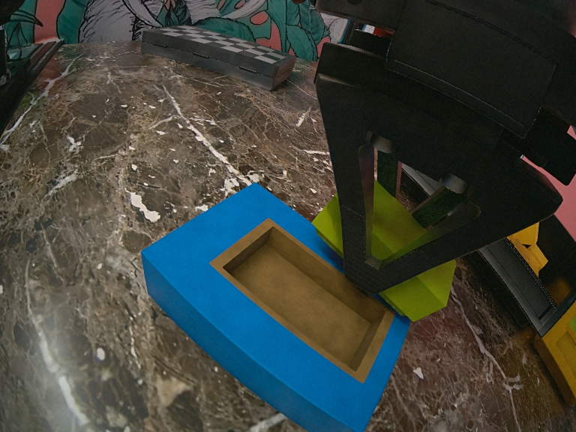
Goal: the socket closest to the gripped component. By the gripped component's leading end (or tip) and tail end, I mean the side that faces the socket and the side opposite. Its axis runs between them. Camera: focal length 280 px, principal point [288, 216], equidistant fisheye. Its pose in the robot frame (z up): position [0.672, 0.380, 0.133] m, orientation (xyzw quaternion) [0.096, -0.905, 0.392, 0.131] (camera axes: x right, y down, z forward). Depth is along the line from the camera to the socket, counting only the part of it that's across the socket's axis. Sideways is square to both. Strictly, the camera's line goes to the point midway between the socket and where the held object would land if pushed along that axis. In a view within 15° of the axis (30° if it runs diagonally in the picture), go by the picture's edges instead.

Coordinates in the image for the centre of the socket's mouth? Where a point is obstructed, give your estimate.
[310, 293]
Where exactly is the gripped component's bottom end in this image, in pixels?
[371, 259]
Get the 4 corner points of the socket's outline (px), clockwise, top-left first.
[221, 267], [273, 226], [386, 310], [356, 372]
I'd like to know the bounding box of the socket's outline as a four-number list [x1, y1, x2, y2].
[221, 226, 386, 372]
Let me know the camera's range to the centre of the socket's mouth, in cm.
12.1 cm
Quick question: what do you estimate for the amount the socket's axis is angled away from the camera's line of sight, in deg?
38
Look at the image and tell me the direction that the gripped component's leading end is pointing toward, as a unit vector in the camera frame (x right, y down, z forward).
[-0.41, 0.57, 0.71]
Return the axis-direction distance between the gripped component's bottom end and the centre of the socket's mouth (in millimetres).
10
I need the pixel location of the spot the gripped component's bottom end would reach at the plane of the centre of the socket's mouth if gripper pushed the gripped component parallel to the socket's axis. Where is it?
[360, 272]
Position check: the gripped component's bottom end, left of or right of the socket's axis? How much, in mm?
11 mm right
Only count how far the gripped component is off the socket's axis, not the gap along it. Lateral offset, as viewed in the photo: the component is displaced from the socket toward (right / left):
Right
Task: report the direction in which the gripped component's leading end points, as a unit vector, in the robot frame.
[0.11, -0.11, -0.99]
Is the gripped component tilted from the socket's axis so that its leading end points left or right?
left
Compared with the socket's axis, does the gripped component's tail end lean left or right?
right
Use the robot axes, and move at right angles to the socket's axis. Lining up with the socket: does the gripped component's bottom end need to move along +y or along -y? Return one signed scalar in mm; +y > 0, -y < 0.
18
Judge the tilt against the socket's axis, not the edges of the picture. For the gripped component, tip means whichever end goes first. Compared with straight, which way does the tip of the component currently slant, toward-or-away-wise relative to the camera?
Away from the camera
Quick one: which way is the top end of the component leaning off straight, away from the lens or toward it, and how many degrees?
Toward the lens, 2°
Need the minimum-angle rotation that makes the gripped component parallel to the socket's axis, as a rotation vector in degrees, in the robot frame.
[6, 6, 0]
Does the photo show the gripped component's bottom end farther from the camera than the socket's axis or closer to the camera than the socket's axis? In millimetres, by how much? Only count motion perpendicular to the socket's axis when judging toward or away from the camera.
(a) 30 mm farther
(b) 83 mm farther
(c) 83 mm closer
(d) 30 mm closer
a
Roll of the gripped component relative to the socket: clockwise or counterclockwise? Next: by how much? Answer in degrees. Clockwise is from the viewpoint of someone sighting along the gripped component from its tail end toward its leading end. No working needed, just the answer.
1 deg clockwise
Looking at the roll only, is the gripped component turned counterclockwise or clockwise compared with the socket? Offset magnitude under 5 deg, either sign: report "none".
none
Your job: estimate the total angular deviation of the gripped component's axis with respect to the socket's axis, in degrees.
9
